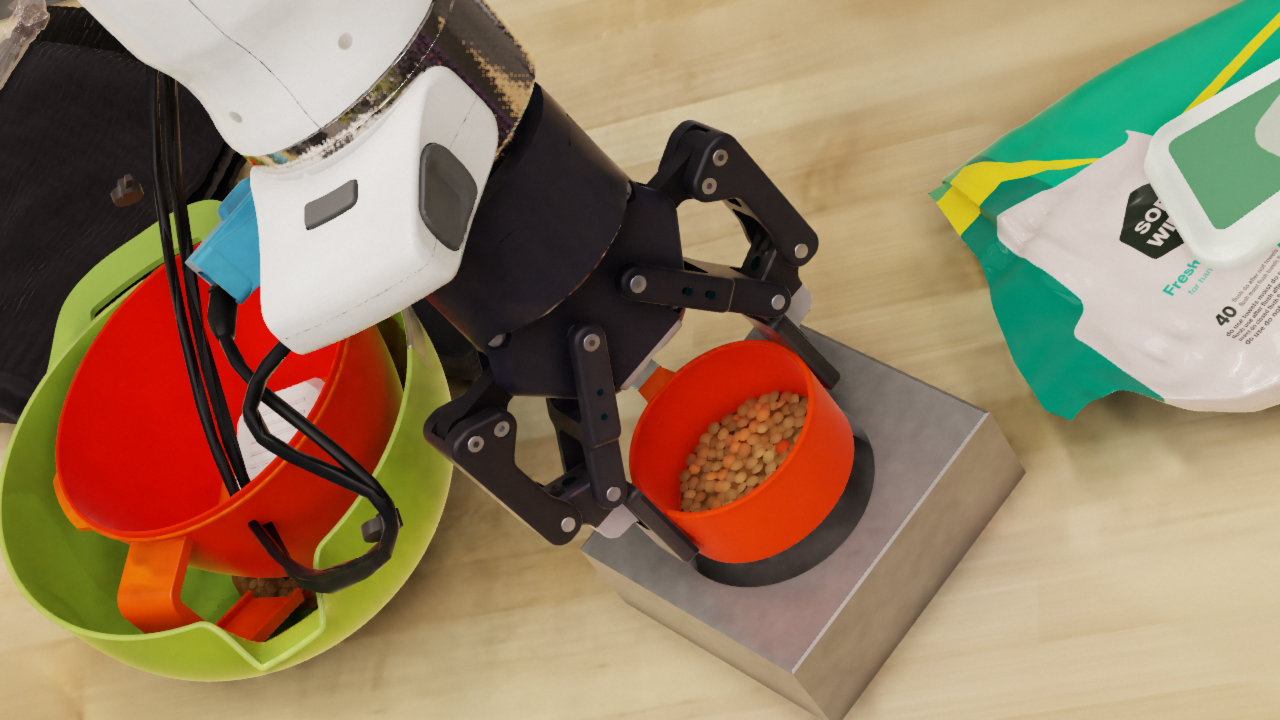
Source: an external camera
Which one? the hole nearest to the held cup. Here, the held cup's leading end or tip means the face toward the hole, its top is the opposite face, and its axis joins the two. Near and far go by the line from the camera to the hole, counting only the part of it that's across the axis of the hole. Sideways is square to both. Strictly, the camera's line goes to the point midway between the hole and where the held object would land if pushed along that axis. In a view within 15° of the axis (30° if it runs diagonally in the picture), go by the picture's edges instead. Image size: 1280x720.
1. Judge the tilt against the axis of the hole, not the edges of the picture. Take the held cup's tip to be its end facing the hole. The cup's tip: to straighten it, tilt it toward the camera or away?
Away, by 5.3°.
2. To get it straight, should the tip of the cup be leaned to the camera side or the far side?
Lean it 5.3° to the far side.
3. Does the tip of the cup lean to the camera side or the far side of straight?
It leans to the camera side, by 5.3°.
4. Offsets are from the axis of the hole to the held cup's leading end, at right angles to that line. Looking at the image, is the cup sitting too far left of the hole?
No
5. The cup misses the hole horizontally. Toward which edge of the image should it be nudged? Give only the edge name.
left
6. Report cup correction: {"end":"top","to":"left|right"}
{"end":"top","to":"right"}
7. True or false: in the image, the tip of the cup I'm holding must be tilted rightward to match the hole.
False
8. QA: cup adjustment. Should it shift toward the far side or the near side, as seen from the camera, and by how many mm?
Near side, 2 mm
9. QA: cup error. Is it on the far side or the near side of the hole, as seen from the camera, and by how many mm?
Far side, 2 mm
